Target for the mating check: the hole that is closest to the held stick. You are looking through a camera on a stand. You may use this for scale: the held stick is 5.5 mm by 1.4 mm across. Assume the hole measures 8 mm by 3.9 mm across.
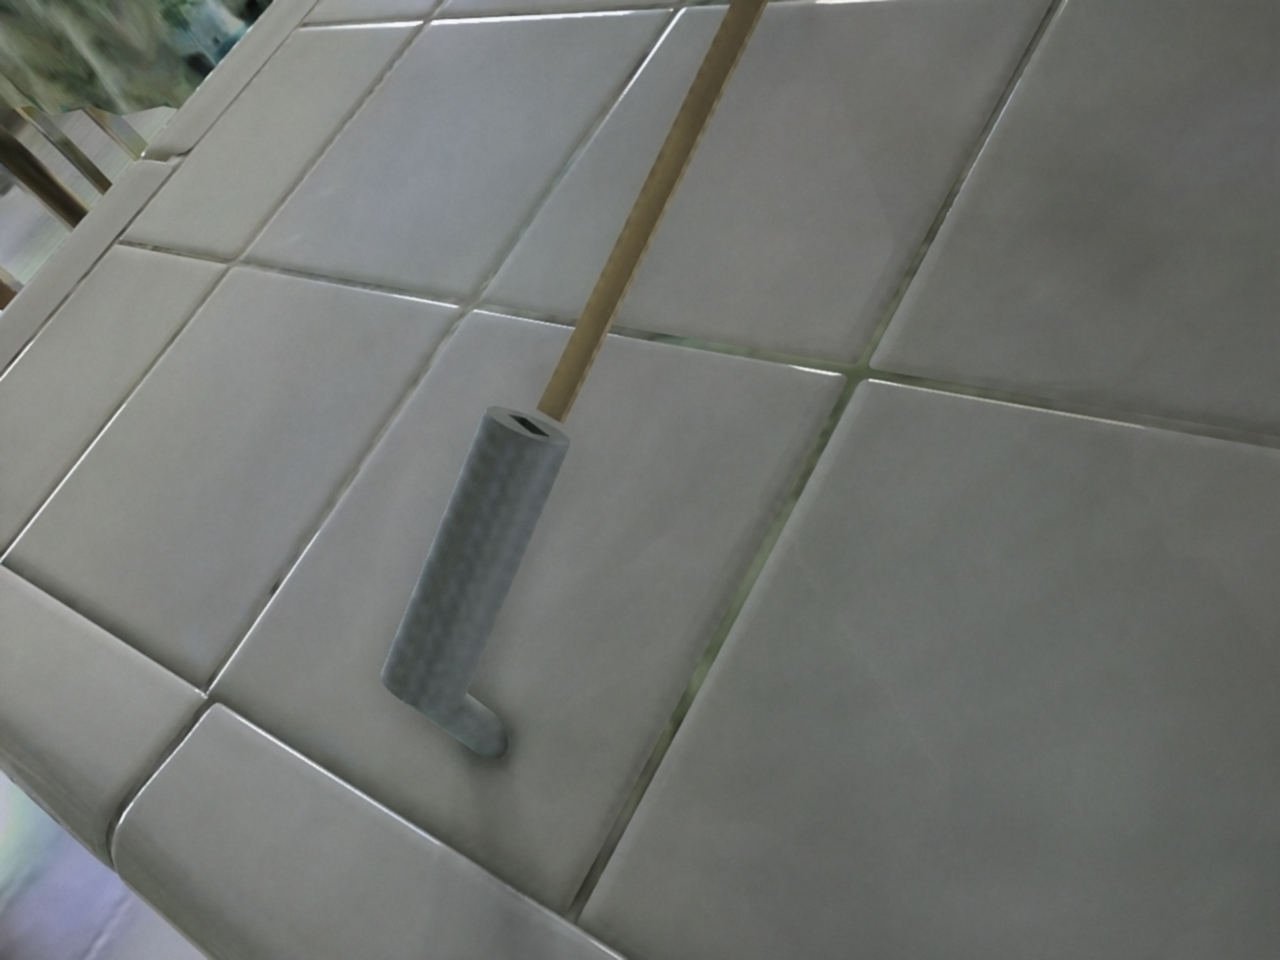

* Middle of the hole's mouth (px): (528, 425)
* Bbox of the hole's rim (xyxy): [506, 413, 550, 437]
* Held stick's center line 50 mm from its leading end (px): (689, 127)
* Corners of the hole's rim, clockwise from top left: (506, 413), (525, 417), (550, 437), (532, 433)
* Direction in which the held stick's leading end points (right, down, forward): [-0.44, 0.89, 0.12]
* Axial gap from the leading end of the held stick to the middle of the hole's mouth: 3 mm
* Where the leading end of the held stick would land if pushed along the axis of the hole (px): (542, 434)
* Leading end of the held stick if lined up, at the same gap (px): (536, 406)

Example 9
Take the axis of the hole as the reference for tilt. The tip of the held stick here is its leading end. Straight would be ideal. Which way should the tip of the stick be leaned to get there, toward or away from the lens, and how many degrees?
Away from the lens, 6°

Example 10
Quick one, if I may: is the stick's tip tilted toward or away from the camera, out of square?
Toward

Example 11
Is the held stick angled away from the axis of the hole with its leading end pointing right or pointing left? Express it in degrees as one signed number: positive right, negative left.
-3

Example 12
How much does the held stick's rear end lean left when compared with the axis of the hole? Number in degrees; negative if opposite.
-3

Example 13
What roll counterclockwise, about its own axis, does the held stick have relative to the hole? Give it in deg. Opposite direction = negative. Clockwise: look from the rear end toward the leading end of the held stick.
14

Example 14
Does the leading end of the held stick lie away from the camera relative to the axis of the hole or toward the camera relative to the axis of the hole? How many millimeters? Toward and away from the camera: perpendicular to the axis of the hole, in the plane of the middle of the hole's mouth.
Toward, 3 mm

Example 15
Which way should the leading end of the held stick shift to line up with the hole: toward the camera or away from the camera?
Away
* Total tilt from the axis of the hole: 7 degrees
